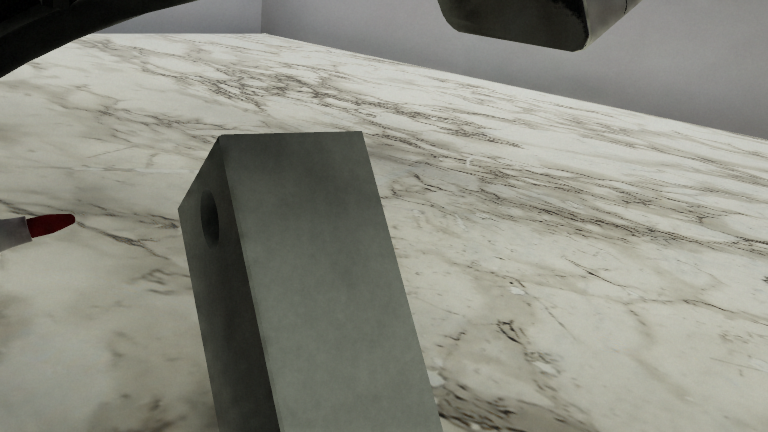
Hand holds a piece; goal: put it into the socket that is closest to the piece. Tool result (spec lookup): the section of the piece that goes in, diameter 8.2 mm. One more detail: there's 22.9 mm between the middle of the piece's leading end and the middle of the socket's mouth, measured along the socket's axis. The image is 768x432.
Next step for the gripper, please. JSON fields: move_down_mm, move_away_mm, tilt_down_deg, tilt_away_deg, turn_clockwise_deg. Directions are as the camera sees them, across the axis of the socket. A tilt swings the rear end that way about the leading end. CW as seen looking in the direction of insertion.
{"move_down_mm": 2.8, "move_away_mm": -0.4, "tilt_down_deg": -9, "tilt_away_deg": -5, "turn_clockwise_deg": 0}
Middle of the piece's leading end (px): (75, 218)
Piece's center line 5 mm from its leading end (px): (42, 225)
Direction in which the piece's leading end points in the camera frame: [0.85, -0.25, 0.45]
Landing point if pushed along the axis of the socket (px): (207, 205)
